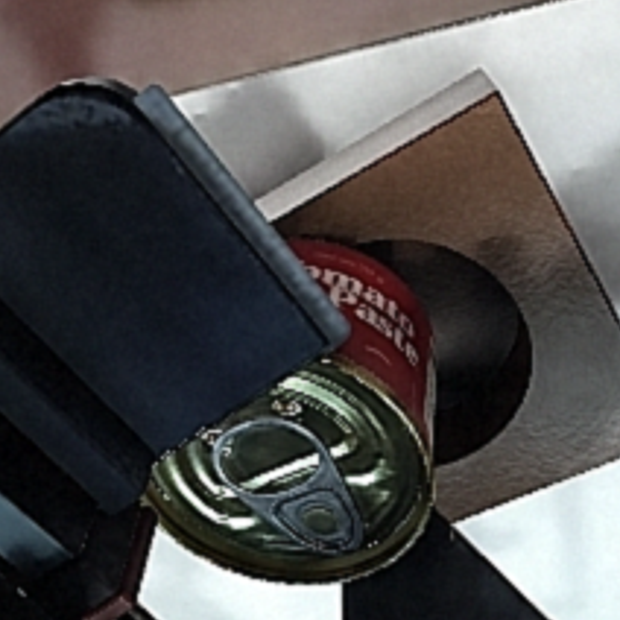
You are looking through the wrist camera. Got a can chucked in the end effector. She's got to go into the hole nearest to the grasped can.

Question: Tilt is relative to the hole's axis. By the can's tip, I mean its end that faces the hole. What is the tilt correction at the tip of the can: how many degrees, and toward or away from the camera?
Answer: 8° away from the camera
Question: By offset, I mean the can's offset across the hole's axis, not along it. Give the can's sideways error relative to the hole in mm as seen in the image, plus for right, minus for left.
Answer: -18.8 mm
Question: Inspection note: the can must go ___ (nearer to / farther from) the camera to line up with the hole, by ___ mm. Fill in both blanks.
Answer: Farther from, 2.0 mm
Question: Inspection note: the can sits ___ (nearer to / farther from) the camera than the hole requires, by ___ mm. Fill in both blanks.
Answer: Nearer to, 2.0 mm
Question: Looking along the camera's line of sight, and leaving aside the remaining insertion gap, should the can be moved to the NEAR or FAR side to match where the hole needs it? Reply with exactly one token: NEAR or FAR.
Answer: FAR
